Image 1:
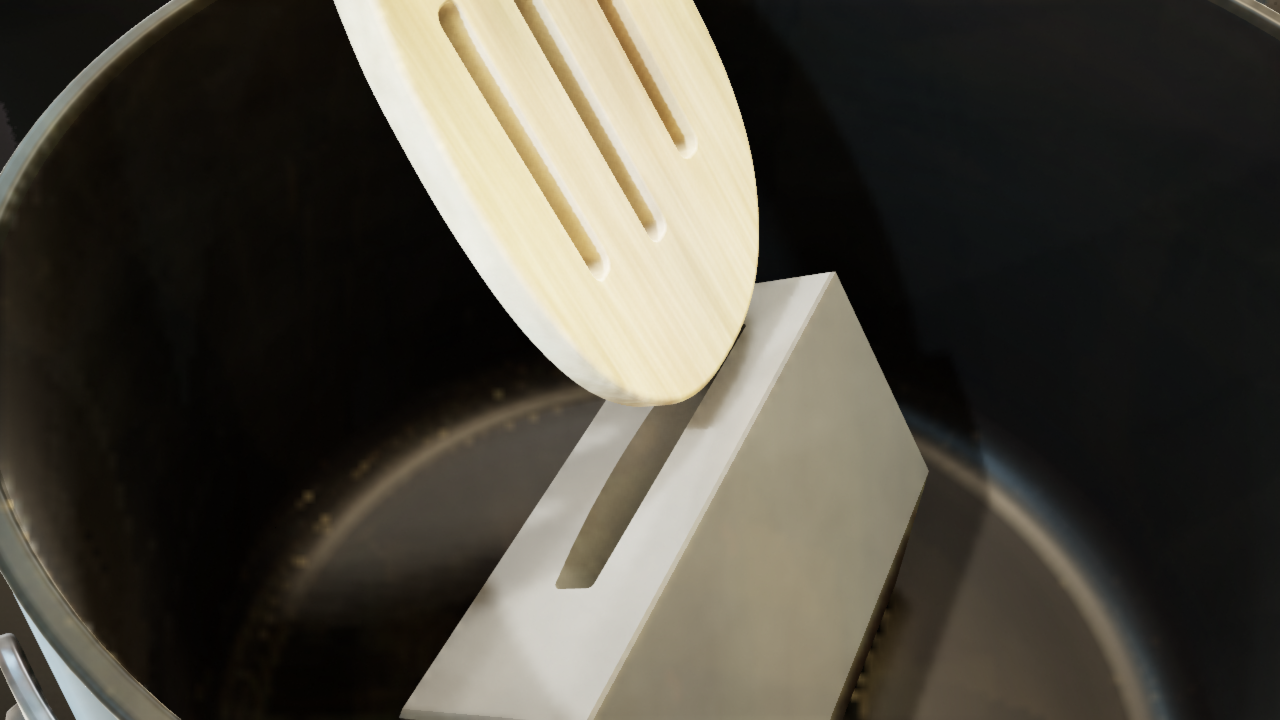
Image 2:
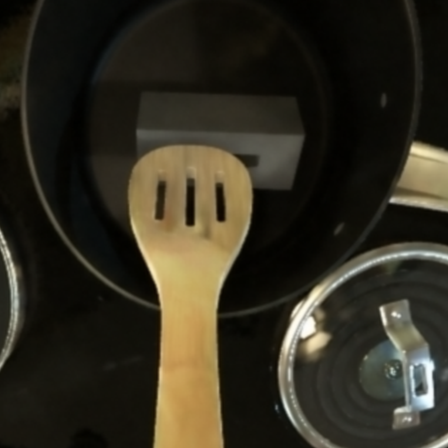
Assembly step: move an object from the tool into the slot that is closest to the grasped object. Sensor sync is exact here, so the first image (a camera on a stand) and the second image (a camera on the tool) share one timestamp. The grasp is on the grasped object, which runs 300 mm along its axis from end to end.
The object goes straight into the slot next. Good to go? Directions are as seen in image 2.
No. Shift the object 9.3 mm right and 10.3 mm to the far side. Then guide it straight in.
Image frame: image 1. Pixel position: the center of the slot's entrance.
(651, 445)
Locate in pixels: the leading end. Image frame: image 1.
(714, 358)
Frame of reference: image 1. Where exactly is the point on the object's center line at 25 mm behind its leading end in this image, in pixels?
(636, 212)
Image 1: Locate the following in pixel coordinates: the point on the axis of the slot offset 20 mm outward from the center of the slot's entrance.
(586, 336)
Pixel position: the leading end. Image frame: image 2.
(191, 149)
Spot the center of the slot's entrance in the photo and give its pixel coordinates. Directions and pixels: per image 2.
(208, 161)
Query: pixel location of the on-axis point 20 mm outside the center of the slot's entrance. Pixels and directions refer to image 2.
(209, 182)
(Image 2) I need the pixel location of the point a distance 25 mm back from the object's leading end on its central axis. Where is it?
(191, 175)
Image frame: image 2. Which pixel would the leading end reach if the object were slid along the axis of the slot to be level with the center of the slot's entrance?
(191, 142)
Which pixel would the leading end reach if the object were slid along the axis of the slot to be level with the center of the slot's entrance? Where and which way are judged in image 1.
(733, 393)
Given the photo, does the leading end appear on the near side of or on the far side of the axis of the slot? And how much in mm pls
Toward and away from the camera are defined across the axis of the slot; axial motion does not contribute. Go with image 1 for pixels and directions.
1.3 mm to the far side
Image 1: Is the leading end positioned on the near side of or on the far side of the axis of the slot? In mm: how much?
1.3 mm to the far side
